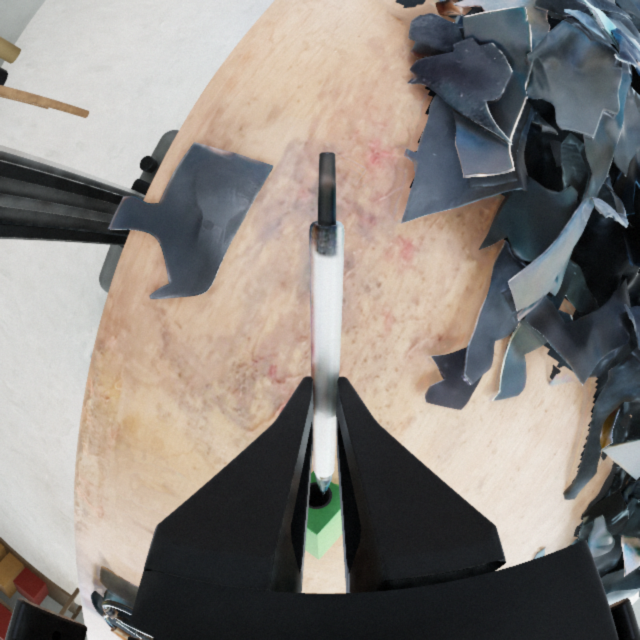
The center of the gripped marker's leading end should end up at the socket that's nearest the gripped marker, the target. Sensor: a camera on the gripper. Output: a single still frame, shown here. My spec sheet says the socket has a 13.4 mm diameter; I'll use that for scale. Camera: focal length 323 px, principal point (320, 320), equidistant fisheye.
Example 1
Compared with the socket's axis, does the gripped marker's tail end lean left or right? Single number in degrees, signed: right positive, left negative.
1
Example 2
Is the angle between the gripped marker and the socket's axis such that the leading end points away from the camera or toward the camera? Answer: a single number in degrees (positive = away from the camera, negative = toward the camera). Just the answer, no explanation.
-3
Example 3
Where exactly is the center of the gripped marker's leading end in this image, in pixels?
(323, 494)
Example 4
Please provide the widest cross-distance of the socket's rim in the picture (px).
26 px
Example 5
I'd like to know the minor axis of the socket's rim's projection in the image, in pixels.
22 px
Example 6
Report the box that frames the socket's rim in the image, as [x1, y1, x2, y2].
[303, 484, 329, 506]
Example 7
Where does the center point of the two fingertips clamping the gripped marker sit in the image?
(325, 389)
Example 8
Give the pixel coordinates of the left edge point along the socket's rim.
(303, 495)
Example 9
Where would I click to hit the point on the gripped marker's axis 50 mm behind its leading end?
(324, 434)
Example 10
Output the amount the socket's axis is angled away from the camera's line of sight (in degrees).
26°
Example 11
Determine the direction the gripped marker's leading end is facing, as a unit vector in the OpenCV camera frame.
[0.00, 0.86, 0.50]
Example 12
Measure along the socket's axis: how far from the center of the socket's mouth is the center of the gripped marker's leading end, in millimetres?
1.1 mm
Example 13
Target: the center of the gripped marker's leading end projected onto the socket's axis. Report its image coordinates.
(316, 494)
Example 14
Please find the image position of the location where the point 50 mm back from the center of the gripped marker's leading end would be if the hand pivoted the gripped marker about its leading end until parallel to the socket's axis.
(322, 439)
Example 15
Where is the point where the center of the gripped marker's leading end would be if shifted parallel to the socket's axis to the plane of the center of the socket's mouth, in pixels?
(323, 495)
